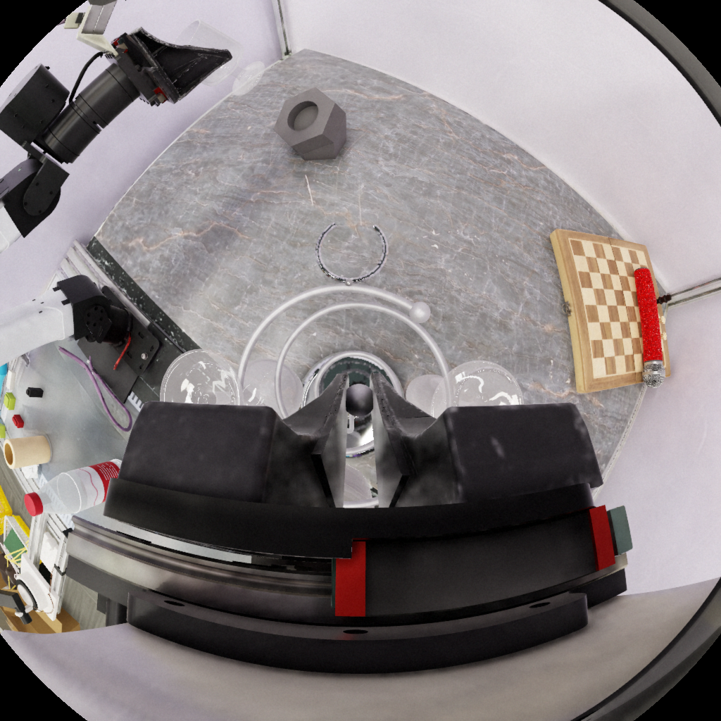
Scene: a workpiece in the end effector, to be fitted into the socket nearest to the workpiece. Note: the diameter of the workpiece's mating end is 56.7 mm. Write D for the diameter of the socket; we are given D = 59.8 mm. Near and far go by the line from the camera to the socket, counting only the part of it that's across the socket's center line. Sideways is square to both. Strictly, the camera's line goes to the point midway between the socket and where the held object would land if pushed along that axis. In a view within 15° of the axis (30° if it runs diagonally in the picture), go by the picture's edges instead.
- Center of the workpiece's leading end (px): (249, 79)
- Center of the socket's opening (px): (302, 115)
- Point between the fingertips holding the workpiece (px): (214, 48)
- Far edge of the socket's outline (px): (292, 108)
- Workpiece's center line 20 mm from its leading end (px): (238, 72)
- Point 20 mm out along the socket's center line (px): (295, 110)
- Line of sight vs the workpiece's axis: 62°
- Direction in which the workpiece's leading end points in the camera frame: [0.46, -0.15, 0.88]
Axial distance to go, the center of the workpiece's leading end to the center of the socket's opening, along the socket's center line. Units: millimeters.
Can't tell exactly from this far: roughly 122 to 180 mm. A closer look would help.
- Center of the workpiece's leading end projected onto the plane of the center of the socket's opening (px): (305, 116)
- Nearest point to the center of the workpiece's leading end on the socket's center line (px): (246, 78)
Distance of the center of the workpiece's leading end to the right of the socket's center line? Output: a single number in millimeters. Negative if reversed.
1.2
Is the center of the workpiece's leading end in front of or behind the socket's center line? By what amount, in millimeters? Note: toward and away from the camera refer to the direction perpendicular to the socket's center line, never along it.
Unclear from this view: somewhere between 8.0 mm in front and 2.0 mm behind. A closer look or another angle would help.
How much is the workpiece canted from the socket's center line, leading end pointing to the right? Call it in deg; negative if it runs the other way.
1
